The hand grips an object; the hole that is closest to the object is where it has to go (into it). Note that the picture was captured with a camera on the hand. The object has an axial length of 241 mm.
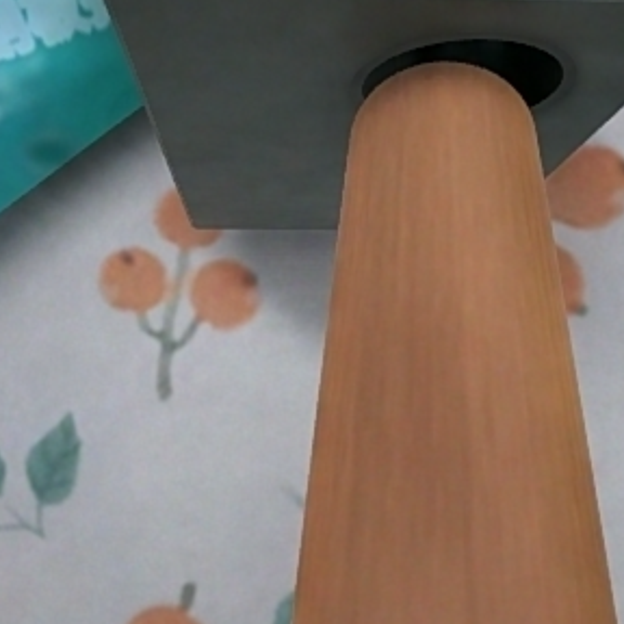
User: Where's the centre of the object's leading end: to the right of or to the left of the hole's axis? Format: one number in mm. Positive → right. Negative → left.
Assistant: -2.9

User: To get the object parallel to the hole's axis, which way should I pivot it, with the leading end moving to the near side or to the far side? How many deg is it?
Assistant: Near side, 37 deg

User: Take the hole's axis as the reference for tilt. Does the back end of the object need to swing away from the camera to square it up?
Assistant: Yes

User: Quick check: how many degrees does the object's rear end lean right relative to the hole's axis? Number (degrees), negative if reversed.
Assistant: 1

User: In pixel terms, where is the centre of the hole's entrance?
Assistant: (460, 86)

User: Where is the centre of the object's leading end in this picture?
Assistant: (441, 144)

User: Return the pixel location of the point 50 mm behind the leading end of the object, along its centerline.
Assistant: (446, 417)

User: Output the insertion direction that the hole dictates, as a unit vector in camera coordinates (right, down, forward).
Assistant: [-0.01, -1.00, 0.02]

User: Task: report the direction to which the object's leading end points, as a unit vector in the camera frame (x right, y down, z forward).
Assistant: [0.08, -0.79, 0.61]

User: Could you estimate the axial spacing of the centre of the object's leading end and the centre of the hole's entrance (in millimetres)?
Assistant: 8.2 mm

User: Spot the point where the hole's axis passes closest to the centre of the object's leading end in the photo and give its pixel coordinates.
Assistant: (461, 143)

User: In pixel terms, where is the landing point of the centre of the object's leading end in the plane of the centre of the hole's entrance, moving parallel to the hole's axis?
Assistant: (440, 88)

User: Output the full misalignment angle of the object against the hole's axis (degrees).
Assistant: 37 deg
